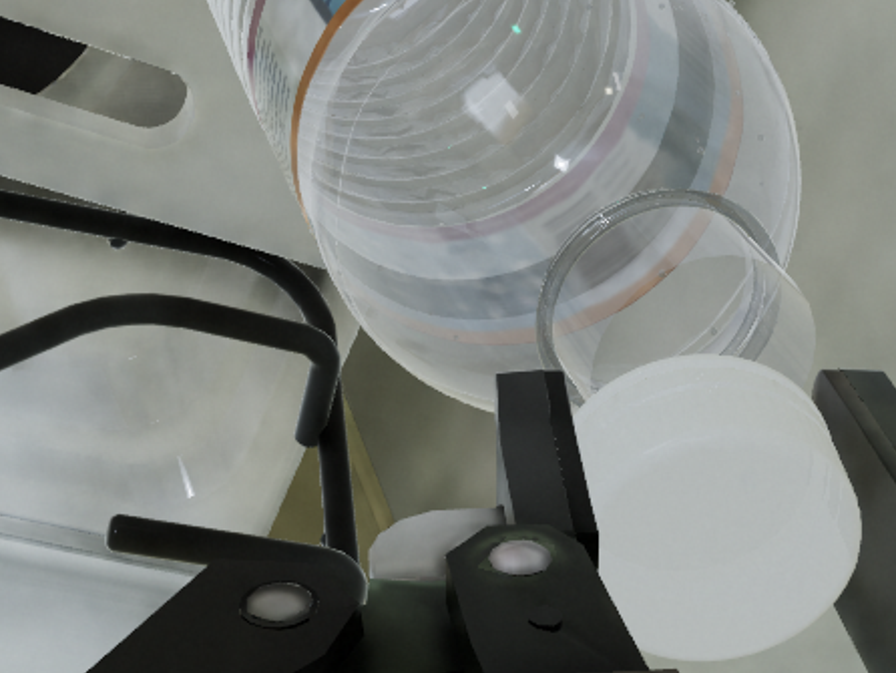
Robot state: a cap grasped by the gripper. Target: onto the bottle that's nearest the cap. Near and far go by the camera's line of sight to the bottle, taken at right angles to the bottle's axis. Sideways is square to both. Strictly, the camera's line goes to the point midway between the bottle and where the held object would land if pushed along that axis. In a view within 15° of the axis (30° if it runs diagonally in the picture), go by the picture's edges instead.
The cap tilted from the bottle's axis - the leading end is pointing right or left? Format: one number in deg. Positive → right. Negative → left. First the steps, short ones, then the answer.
Leading end at (690, 473)
10 mm back along its center line: (712, 538)
If it were straight, that would be at (732, 533)
The difference has a component of 19.2 px left
At about 10.45 px/mm, that's 19.2 / 10.45 = 1.8 mm
Its tail end leans asin(1.8 / 10) = 10° that way, so its leading end points right
Final answer: 10

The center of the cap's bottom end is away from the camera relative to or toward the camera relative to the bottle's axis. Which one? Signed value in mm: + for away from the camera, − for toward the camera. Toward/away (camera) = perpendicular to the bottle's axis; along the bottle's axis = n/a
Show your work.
Leading end at (690, 473), bottle at (664, 311)
Gap along the axis ≈ 15.5 mm
Pushed straight on, it lands at (632, 393)
Its miss has a component of 46.5 px away from the camera
Scale that way ≈ 7.4 px/mm
Offset = 46.5 / 7.4 = 6.3 mm
Final answer: 6.3

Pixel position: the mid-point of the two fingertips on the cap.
(680, 458)

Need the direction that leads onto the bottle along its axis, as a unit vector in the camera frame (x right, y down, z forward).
[-0.22, -0.36, 0.91]

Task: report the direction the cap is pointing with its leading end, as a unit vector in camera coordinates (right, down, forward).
[-0.02, -0.41, 0.91]
